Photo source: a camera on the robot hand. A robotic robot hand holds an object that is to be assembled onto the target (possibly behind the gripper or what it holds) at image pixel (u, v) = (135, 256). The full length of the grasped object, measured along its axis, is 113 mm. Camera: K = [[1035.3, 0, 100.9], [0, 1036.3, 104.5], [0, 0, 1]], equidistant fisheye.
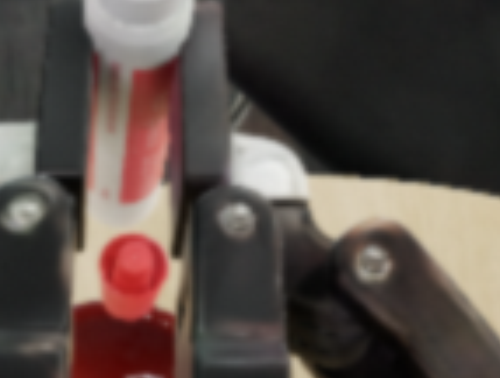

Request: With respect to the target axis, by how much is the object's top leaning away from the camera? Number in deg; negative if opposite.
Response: -9

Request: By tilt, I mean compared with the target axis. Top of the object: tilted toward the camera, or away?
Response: Toward
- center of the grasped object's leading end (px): (119, 191)
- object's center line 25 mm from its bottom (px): (123, 151)
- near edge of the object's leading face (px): (113, 228)
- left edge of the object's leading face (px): (80, 186)
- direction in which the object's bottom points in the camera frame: [-0.02, 0.41, 0.91]
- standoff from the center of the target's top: 36.0 mm
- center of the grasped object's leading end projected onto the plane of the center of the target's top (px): (111, 256)
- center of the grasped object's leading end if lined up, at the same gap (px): (145, 191)
